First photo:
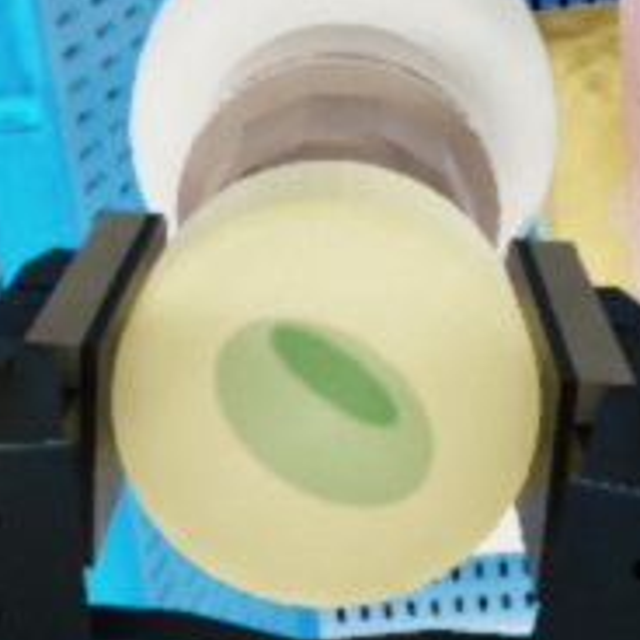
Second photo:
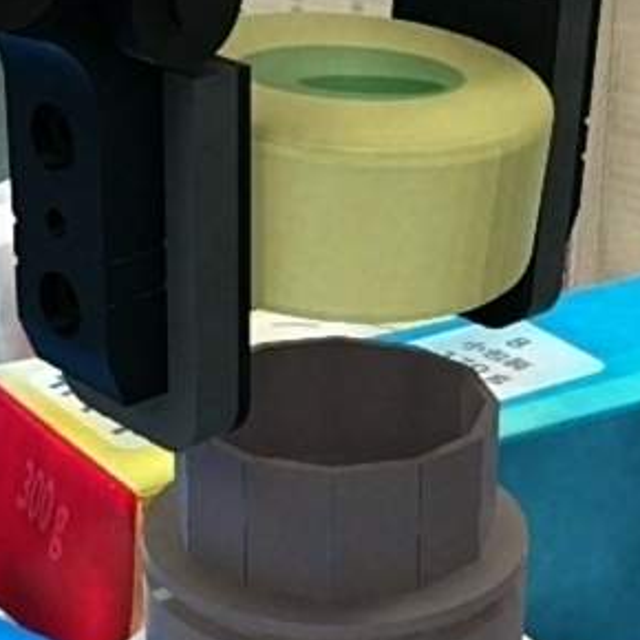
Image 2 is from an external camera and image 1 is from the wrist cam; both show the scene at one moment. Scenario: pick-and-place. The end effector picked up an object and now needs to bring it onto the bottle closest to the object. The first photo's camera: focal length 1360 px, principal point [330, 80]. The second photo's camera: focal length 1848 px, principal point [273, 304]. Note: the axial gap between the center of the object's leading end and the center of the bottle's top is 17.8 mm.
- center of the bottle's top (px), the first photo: [335, 267]
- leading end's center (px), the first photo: [329, 343]
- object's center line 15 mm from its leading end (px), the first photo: [325, 400]
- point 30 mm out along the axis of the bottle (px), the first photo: [327, 397]
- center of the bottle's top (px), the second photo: [334, 398]
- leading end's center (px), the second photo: [333, 238]
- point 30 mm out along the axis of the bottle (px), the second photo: [337, 124]
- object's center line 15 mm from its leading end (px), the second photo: [347, 100]
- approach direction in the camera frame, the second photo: [0.00, 0.93, 0.37]
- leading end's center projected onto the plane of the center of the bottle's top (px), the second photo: [331, 396]
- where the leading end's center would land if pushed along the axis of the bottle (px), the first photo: [333, 272]

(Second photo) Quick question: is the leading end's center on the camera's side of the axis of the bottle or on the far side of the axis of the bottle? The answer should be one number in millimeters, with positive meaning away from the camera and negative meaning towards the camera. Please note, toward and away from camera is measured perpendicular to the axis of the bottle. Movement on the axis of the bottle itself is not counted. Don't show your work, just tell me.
+1

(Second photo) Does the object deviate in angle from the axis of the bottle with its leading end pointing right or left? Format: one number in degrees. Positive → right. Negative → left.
-5.1

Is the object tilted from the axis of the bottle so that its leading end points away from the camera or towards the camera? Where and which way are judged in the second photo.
away

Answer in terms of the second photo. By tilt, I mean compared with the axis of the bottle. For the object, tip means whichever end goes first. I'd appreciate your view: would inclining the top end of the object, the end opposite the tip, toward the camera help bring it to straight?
No

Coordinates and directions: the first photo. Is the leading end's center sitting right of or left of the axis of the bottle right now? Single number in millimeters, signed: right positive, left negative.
0
